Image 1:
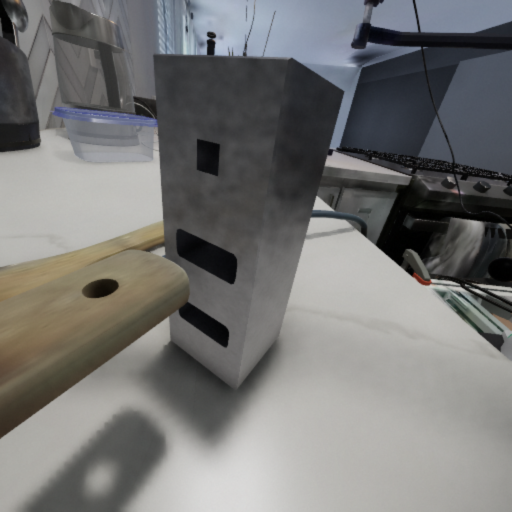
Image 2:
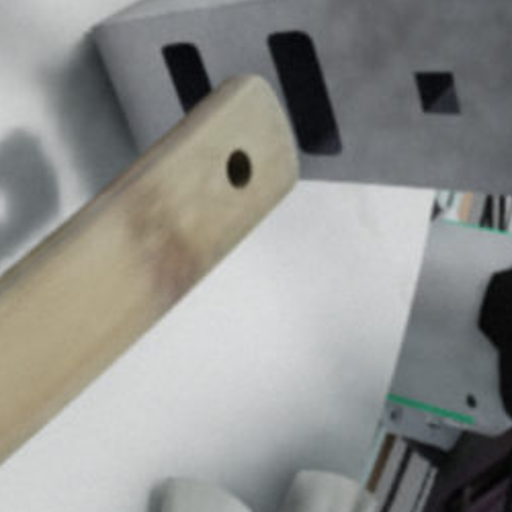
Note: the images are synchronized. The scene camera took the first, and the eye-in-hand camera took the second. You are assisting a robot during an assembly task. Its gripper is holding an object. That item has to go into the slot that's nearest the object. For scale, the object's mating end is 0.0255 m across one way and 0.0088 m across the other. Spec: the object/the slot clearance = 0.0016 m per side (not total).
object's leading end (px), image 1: (167, 267)
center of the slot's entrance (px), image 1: (204, 255)
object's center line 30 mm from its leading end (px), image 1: (52, 330)
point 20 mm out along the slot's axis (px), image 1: (154, 279)
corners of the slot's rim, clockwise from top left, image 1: (175, 226), (238, 256), (234, 286), (176, 254)
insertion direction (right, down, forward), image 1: [0.55, -0.35, 0.76]
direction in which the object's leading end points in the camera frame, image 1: [0.49, -0.39, 0.78]
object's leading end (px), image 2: (273, 118)
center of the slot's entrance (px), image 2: (305, 94)
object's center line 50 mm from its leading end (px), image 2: (121, 260)
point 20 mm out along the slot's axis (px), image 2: (256, 133)
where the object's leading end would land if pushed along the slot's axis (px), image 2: (309, 90)
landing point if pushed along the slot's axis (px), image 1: (202, 251)
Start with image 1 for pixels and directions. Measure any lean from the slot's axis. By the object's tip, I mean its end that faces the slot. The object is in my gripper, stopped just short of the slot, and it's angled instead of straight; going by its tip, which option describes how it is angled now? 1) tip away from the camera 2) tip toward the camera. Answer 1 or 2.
1
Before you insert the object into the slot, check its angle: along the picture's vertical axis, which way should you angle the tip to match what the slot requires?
Down
